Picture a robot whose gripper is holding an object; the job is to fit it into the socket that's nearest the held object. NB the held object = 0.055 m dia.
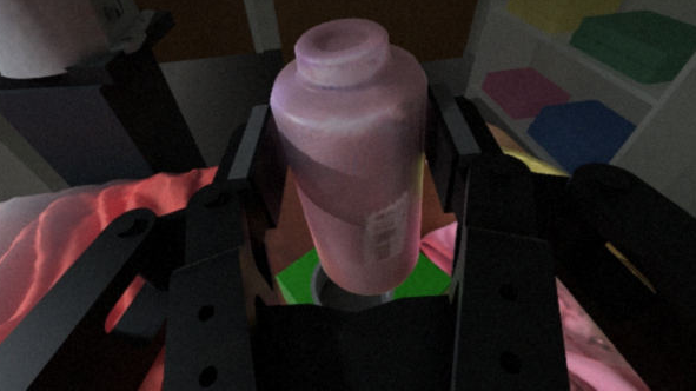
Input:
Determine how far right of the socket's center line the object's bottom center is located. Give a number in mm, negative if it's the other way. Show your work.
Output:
Bottom at (368, 249), socket at (352, 282)
Gap along the axis ≈ 71.6 mm
Pushed straight in, it lands at (366, 302)
Its miss has a component of 13.9 px right
Scale that way ≈ 1.34 px/mm
Offset = 13.9 / 1.34 = 10.4 mm
Answer: 10.4
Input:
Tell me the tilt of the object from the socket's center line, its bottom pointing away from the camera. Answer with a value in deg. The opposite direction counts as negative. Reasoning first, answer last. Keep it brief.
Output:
If it were straight, the object would be seen about 32° from end-on
It's seen about 29° from end-on
Its tail end leans 32 - 29 = 3° closer to the camera, so its bottom points farther from the camera
Answer: 3
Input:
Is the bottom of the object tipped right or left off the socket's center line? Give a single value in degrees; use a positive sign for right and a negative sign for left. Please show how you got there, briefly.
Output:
Bottom at (368, 249)
50 mm back along its center line: (361, 194)
If it were straight, that would be at (370, 188)
The difference has a component of 9.9 px left
At about 2.26 px/mm, that's 9.9 / 2.26 = 4.4 mm
Its tail end leans asin(4.4 / 50) = 5° that way, so its bottom points right
Answer: 5
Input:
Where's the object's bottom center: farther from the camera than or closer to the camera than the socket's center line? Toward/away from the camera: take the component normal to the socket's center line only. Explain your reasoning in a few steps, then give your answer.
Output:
Bottom at (368, 249), socket at (352, 282)
Gap along the axis ≈ 71.6 mm
Pushed straight in, it lands at (366, 302)
Its miss has a component of 20.3 px closer to the camera
Scale that way ≈ 1.3 px/mm
Offset = 20.3 / 1.3 = 15.6 mm
Answer: Closer
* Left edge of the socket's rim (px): (315, 281)
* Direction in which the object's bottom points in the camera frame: [0.13, 0.66, 0.74]
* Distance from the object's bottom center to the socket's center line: 18.8 mm
